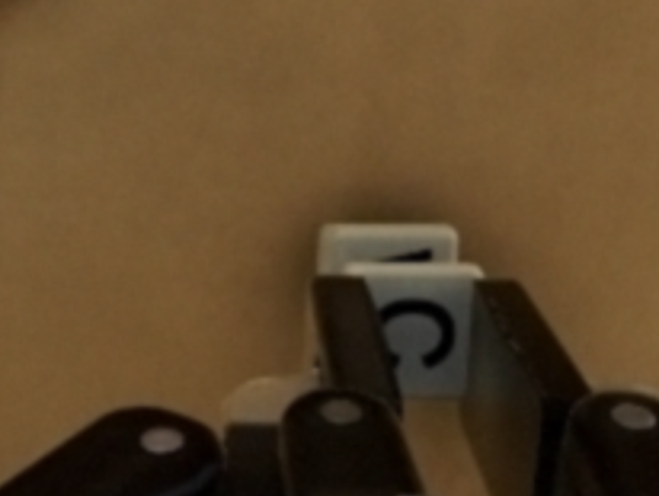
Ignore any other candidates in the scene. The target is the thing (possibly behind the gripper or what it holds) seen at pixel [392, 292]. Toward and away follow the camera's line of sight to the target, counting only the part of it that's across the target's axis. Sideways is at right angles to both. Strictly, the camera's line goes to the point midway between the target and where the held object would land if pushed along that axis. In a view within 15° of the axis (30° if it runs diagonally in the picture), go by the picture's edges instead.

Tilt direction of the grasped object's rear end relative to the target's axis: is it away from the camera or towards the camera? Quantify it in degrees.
towards, 3 deg

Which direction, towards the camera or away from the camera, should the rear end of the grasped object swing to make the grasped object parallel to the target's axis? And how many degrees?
away, 3 deg
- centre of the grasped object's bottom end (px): [406, 326]
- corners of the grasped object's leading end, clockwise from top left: [341, 260], [480, 261], [470, 389], [335, 388]
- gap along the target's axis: 12.5 mm
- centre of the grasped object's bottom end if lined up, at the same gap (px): [409, 325]
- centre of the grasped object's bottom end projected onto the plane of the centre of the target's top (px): [389, 292]
